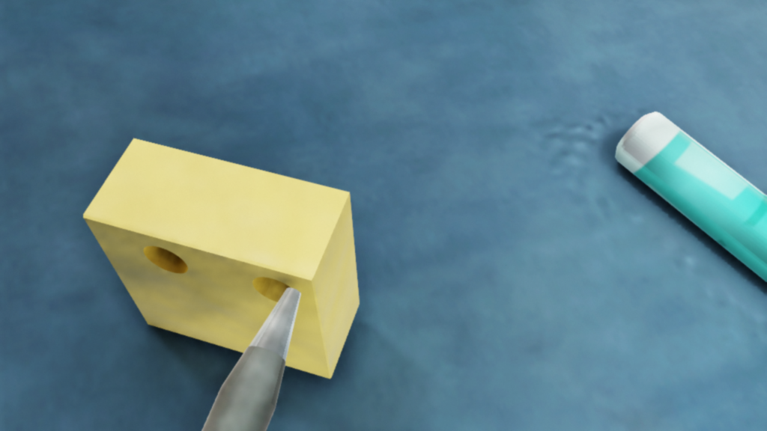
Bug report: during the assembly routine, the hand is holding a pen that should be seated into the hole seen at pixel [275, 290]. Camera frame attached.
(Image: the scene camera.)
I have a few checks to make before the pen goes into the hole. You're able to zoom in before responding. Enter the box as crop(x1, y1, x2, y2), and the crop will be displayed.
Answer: crop(150, 151, 430, 431)
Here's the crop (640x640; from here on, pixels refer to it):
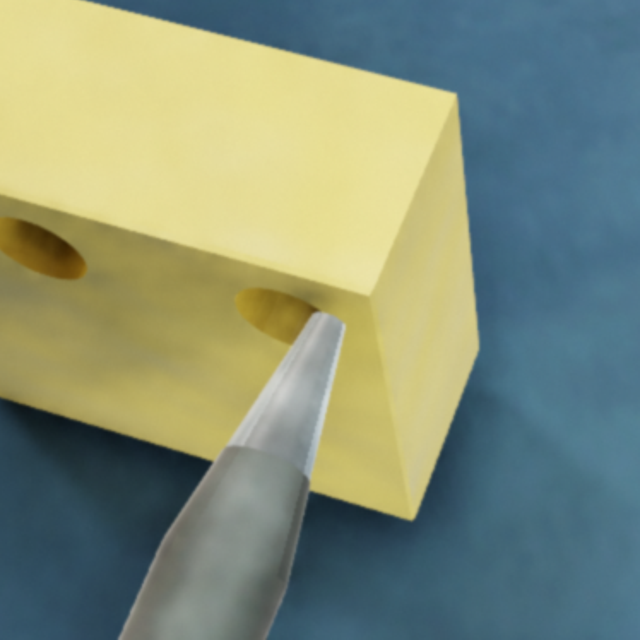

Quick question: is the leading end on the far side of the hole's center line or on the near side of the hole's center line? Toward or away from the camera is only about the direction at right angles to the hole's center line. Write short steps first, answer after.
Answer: Leading end at [328, 321], hole at [287, 319]
Gap along the axis ≈ 2.5 mm
Pushed straight in, it lands at [340, 295]
Its miss has a component of 43.4 px to the near side
Scale that way ≈ 5.16 px/mm
Offset = 43.4 / 5.16 = 8.4 mm
Answer: Near side

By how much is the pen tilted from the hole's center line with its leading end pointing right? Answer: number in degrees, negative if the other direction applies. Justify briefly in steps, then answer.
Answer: Leading end at [328, 321]
20 mm back along its center line: [229, 554]
If it were straight, that would be at [228, 551]
The difference has a component of 2.5 px right
At about 13.67 px/mm, that's 2.5 / 13.67 = 0.2 mm
Its tail end leans asin(0.2 / 20) = 1° that way, so its leading end points left
Answer: -1

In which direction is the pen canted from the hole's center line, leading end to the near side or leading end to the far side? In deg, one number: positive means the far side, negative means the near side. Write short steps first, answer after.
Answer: Leading end at [328, 321]
20 mm back along its center line: [229, 554]
If it were straight, that would be at [228, 551]
The difference has a component of 2.5 px to the far side
At about 4.07 px/mm, that's 2.5 / 4.07 = 0.6 mm
Its tail end leans asin(0.6 / 20) = 2° that way, so its leading end points to the near side
Answer: -2
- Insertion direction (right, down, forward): [0.30, -0.79, 0.54]
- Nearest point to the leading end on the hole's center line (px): [276, 344]
